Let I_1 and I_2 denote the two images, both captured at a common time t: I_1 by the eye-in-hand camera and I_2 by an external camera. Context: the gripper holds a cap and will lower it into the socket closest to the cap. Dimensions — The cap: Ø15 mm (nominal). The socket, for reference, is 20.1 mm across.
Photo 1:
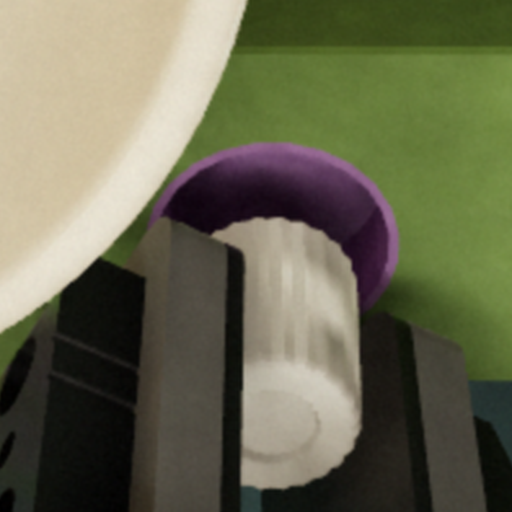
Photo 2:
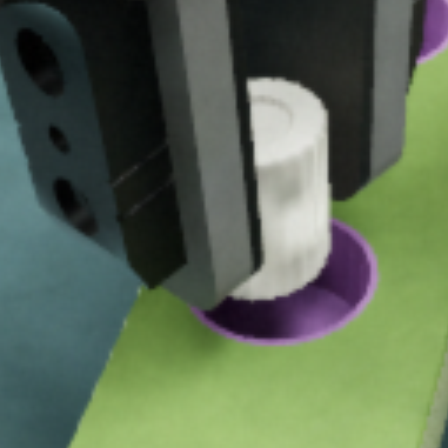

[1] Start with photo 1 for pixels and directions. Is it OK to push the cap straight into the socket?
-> No. Move the cap 2 mm closer to the camera. Then guide it straight in.
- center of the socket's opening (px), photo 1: x=272, y=247
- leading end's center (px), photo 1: x=268, y=285
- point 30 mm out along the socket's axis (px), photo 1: x=271, y=492
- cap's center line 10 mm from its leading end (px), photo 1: x=270, y=361
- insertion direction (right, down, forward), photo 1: [0.02, -0.54, 0.84]
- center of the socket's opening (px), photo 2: x=279, y=275
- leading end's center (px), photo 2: x=260, y=253
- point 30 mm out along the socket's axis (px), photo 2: x=275, y=36
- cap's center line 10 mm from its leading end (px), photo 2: x=258, y=182
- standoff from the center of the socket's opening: 3 mm
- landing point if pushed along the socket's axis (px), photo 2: x=261, y=270
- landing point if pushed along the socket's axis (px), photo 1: x=268, y=266
